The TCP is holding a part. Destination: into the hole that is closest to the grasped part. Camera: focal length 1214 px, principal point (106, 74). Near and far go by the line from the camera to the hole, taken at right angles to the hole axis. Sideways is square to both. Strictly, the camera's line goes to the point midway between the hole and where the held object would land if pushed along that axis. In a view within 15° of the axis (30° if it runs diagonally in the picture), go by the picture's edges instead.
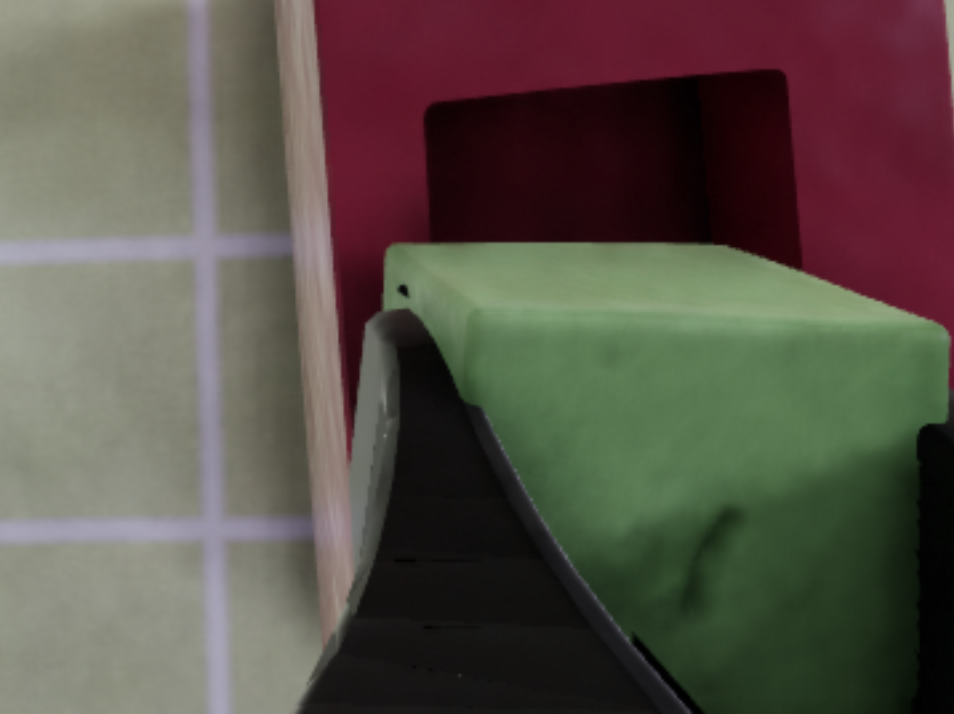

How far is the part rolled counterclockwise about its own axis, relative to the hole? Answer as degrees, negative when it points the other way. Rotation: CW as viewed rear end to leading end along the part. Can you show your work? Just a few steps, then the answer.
Across its leading end, its midline runs from (548, 584) to (557, 239)
Matched to the hole, that would run from (566, 584) to (539, 239)
So it's rolled about 6° clockwise
So: -6
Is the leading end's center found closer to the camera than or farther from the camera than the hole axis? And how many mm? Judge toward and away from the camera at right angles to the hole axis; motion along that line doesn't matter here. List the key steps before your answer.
Leading end at (552, 411), hole at (614, 261)
Gap along the axis ≈ 4.8 mm
Pushed straight in, it lands at (537, 399)
Its miss has a component of 0.6 px closer to the camera
Scale that way ≈ 9.65 px/mm
Offset = 0.6 / 9.65 = 0.1 mm
So: 0.1 mm closer
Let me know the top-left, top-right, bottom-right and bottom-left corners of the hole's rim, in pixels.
(416, 94), (786, 68), (816, 430), (444, 453)
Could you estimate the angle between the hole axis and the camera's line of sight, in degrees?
22
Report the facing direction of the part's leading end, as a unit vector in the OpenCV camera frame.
[0.04, 0.02, 1.00]
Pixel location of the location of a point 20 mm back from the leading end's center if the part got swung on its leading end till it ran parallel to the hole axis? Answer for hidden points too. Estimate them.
(630, 472)
